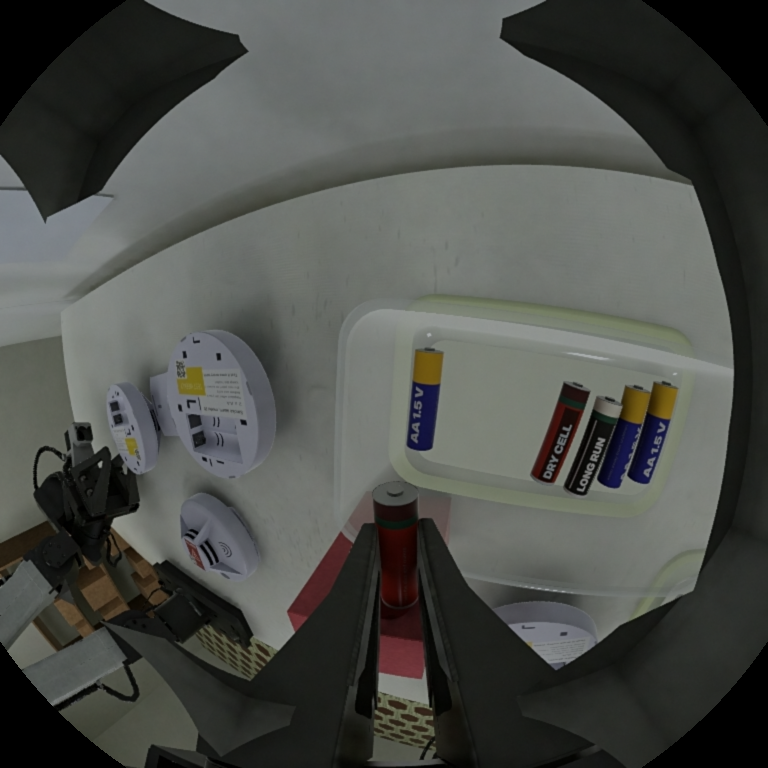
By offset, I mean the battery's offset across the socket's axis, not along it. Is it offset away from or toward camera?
Away
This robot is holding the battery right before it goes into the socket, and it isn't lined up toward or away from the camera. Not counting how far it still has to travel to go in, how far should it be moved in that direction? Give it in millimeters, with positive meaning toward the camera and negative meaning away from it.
+2.7 mm
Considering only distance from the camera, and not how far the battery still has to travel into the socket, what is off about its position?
It is too far from the camera
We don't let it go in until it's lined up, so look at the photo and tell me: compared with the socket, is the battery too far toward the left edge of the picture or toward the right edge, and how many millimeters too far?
Toward the right edge, 4.3 mm
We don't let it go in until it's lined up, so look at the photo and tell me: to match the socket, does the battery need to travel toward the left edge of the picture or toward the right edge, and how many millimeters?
Toward the left edge, 4.3 mm
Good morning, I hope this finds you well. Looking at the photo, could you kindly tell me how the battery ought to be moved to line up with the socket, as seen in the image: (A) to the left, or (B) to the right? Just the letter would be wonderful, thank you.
A
